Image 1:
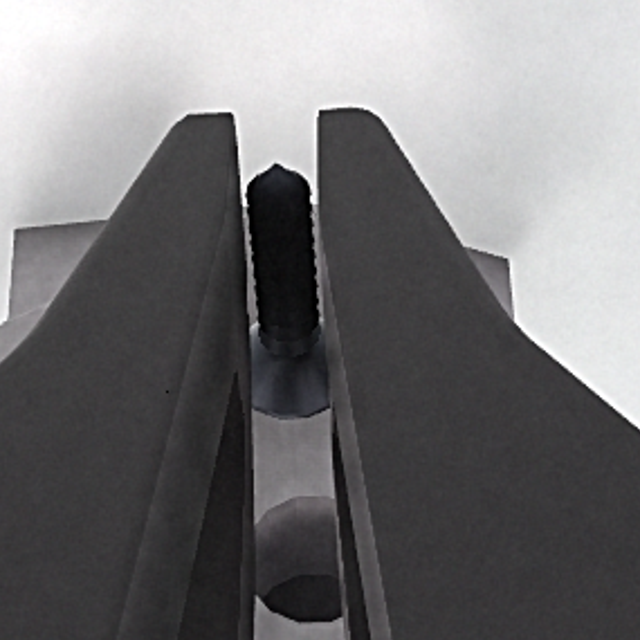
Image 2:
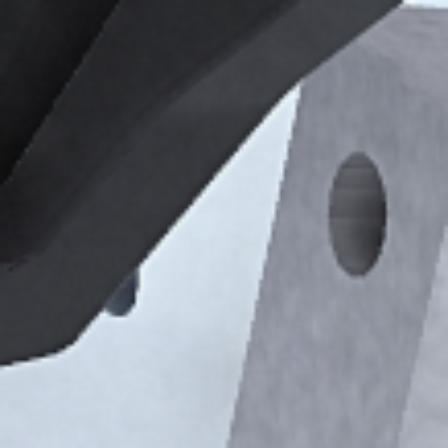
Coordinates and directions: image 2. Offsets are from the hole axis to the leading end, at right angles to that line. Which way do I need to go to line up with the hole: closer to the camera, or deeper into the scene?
Closer to the camera.
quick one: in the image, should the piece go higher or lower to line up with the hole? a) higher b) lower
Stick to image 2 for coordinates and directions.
a
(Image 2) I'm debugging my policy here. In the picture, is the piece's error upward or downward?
Downward
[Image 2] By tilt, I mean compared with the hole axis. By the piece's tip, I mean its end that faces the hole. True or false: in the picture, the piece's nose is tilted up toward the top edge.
True
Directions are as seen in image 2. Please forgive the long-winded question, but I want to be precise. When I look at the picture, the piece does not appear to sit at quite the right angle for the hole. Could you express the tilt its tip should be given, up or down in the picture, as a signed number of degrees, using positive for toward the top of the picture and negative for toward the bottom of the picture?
-5°
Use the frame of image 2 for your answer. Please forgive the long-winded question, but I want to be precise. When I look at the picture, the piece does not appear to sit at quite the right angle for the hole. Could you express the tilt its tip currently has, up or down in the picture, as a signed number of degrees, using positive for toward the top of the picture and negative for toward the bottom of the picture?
+5°
